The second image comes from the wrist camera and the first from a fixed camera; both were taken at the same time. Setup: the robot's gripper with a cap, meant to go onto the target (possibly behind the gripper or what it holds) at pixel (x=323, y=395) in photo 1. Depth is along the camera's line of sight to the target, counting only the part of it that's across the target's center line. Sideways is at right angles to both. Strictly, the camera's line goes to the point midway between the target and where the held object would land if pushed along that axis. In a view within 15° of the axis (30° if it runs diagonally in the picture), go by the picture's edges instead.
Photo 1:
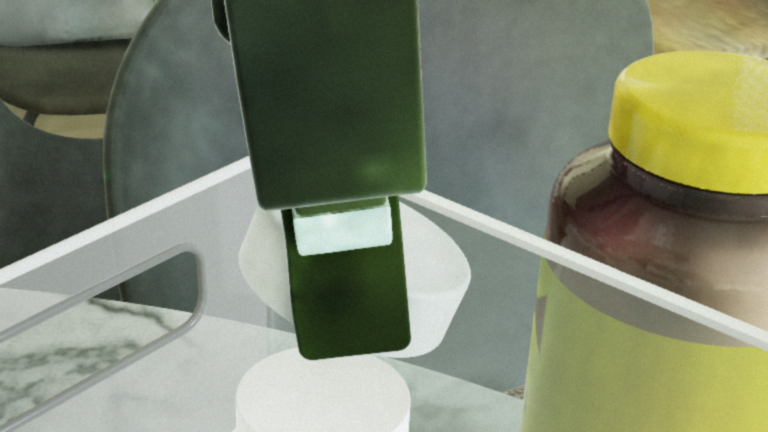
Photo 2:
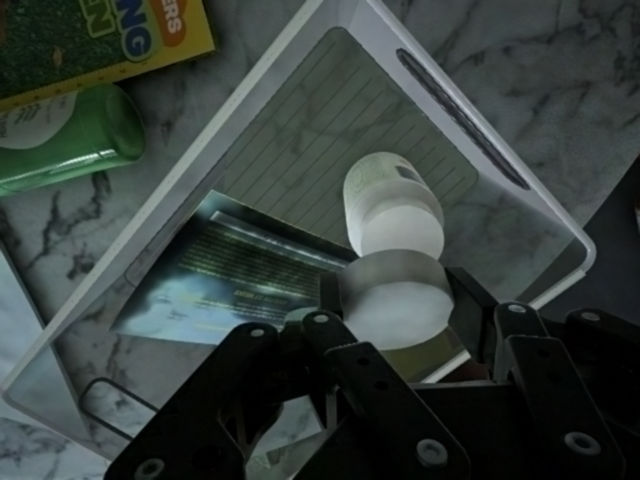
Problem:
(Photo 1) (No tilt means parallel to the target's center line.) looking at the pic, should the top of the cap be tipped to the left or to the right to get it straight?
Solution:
left
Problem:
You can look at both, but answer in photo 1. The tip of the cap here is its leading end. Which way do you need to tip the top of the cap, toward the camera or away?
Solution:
toward
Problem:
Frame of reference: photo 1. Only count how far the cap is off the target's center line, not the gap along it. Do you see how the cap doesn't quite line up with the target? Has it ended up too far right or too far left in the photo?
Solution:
It's ended up too far right.
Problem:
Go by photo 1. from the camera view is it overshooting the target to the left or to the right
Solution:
to the right
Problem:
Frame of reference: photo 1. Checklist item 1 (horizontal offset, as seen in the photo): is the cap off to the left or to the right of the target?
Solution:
Right
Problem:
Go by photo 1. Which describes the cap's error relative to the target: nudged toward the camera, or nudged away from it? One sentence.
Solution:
It's nudged toward the camera.
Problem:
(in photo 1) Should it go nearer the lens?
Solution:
No
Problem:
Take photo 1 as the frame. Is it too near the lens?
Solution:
Yes
